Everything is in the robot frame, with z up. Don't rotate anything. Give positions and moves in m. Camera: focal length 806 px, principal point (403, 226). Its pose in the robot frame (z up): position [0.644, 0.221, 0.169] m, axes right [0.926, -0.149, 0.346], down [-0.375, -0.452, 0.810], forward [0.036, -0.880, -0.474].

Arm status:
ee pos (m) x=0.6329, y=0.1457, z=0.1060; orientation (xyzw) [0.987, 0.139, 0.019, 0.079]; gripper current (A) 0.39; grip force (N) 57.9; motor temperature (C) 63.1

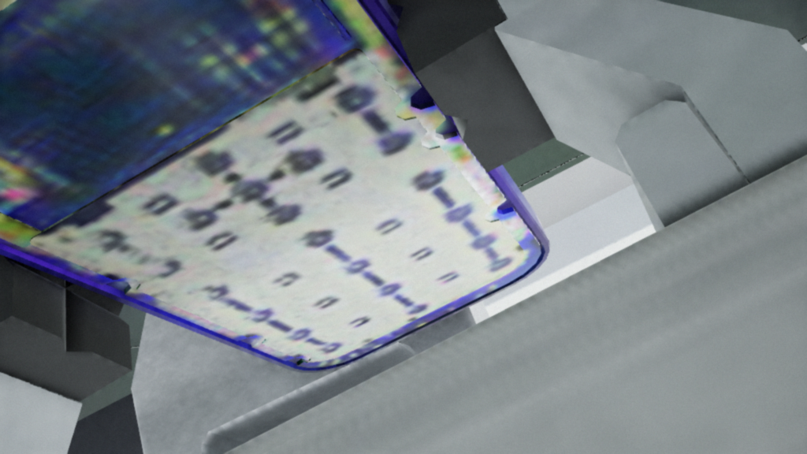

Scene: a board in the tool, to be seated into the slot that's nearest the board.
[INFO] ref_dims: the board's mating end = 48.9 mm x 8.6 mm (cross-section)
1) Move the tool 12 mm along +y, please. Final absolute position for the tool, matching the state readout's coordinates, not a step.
x=0.6329, y=0.1577, z=0.1060
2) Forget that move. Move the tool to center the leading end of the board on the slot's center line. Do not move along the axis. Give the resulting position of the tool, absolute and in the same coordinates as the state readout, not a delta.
x=0.5988, y=0.1393, z=0.1060
